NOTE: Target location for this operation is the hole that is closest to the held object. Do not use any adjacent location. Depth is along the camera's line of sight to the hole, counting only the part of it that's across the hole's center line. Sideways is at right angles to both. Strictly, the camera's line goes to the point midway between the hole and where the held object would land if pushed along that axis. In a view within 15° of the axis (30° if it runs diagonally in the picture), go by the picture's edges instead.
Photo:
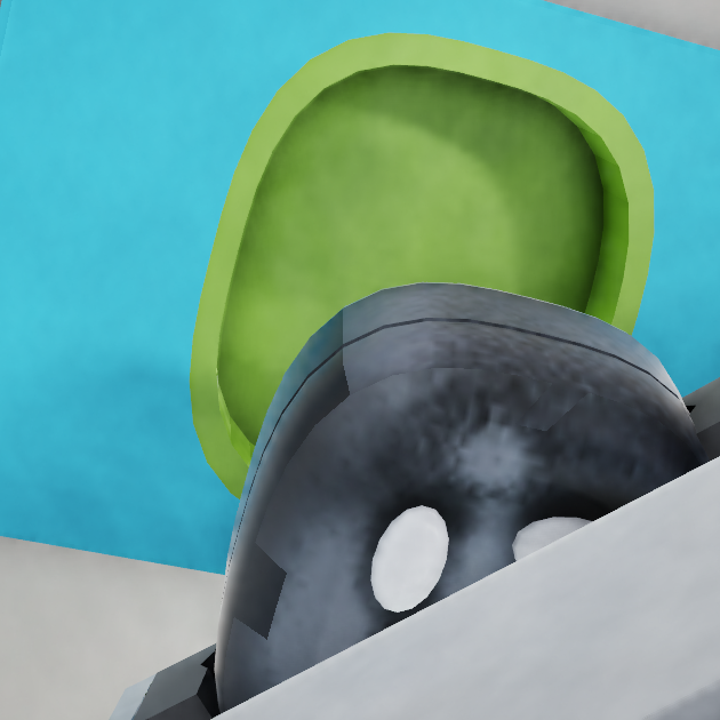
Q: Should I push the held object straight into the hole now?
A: No. Swing the held object's tail end 9° right and 5° to the near side, pivoting on its leading end. Move the held object 10.6 mm right and 18.3 mm to the near side. Then guide it straight in.
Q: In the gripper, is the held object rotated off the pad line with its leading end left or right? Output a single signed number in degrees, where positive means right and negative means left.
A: 0
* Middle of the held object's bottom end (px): [451, 516]
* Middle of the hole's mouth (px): [425, 305]
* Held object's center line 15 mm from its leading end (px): [461, 581]
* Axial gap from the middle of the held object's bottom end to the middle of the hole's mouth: 29.0 mm
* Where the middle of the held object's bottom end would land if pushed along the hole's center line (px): [418, 442]
